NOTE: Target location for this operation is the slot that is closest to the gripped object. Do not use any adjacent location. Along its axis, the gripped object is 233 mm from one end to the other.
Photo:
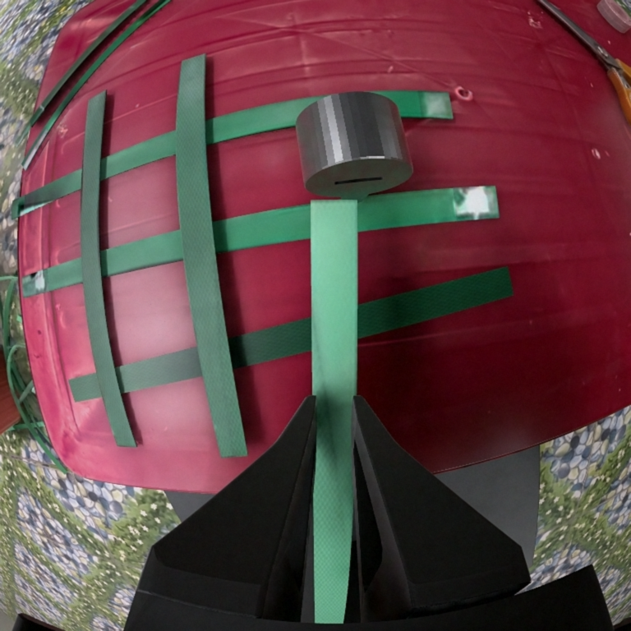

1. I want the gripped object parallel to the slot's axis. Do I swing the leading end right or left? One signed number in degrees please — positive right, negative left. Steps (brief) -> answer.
Leading end at (333,200)
50 mm back along its center line: (335,346)
If it were straight, that would be at (354,344)
The difference has a component of 18.8 px left
At about 2.95 px/mm, that's 18.8 / 2.95 = 6.4 mm
Its rear end leans asin(6.4 / 50) = 7° that way, so its leading end points right
Answer: -7
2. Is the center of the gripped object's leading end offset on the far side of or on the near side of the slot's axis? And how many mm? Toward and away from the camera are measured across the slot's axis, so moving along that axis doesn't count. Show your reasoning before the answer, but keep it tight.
Leading end at (333,200), slot at (359,180)
Gap along the axis ≈ 8.9 mm
Pushed straight in, it lands at (330,176)
Its miss has a component of 8.2 px to the near side
Scale that way ≈ 0.93 px/mm
Offset = 8.2 / 0.93 = 8.8 mm
Answer: 8.8 mm to the near side
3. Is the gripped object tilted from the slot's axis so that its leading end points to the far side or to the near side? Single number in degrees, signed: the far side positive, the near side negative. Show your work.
Leading end at (333,200)
50 mm back along its center line: (335,346)
If it were straight, that would be at (354,344)
The difference has a component of 0.6 px to the near side
At about 0.55 px/mm, that's 0.6 / 0.55 = 1.1 mm
Its rear end leans asin(1.1 / 50) = 1° that way, so its leading end points to the far side
Answer: 1
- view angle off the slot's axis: 71 degrees
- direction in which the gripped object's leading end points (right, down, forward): [-0.01, -1.00, -0.06]
